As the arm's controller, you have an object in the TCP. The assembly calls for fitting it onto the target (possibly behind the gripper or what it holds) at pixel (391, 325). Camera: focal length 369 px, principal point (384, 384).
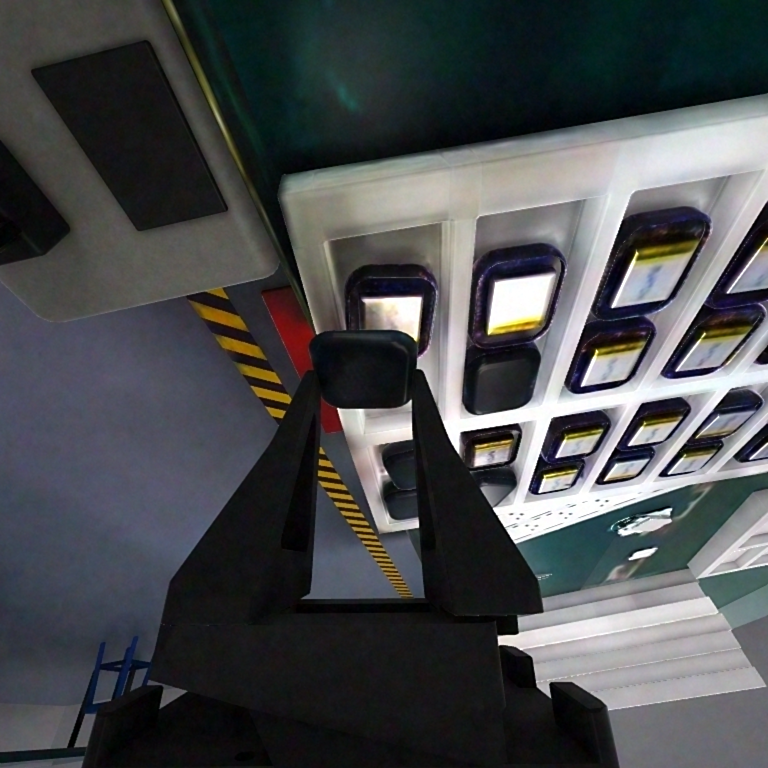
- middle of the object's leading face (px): (365, 372)
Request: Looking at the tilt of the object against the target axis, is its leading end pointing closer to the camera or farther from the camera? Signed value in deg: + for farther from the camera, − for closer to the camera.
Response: -7.2
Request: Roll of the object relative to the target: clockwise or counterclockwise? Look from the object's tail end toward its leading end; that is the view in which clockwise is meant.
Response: counterclockwise
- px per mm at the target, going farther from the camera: 1.9
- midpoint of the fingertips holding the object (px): (365, 376)
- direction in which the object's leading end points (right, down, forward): [0.00, -0.81, 0.59]
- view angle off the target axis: 38.0 deg
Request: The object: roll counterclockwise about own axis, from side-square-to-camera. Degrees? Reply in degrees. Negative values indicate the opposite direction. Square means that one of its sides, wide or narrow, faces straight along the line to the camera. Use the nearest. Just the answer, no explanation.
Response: +4.2
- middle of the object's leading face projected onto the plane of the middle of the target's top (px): (360, 330)
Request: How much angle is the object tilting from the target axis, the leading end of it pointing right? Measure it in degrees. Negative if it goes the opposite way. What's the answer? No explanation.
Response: +6.9
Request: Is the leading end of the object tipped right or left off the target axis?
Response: right
